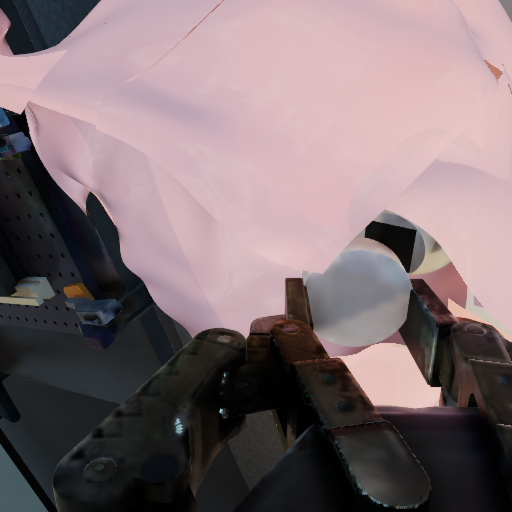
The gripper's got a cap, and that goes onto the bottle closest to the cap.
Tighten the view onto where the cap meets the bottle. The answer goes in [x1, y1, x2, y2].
[250, 140, 480, 370]
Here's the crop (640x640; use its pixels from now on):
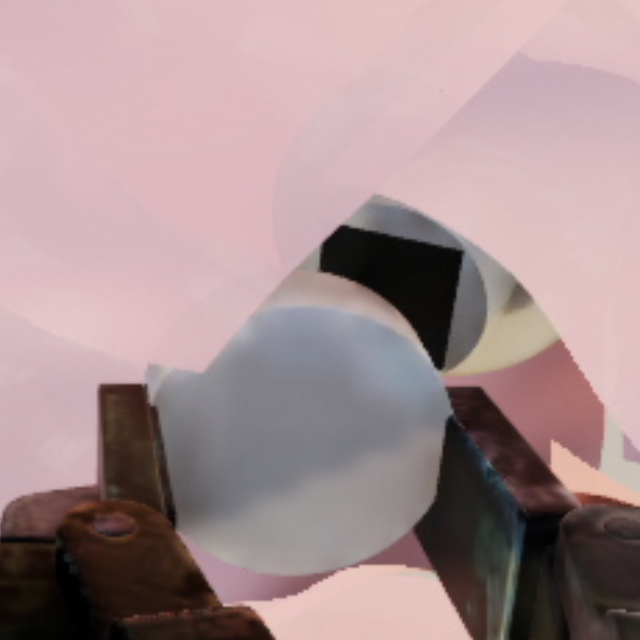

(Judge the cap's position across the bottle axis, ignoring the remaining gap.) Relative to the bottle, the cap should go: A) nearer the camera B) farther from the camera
A

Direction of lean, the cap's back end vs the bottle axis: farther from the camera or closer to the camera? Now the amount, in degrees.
19 degrees closer

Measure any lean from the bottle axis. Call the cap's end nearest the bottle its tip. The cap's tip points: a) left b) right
a

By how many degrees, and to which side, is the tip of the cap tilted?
21° to the left

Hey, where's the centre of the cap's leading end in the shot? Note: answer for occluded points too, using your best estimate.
(285,404)

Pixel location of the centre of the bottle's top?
(383,296)

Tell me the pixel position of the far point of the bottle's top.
(336,365)

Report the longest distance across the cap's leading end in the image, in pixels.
293

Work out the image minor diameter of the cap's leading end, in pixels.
255

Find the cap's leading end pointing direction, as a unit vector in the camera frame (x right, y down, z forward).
[0.08, -0.39, 0.92]

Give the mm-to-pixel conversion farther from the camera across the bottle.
5.7

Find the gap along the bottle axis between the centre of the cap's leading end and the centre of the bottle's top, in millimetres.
32.6

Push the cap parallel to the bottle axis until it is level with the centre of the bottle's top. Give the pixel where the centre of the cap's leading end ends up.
(358,297)

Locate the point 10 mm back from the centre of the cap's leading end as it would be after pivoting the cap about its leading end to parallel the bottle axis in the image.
(258,443)
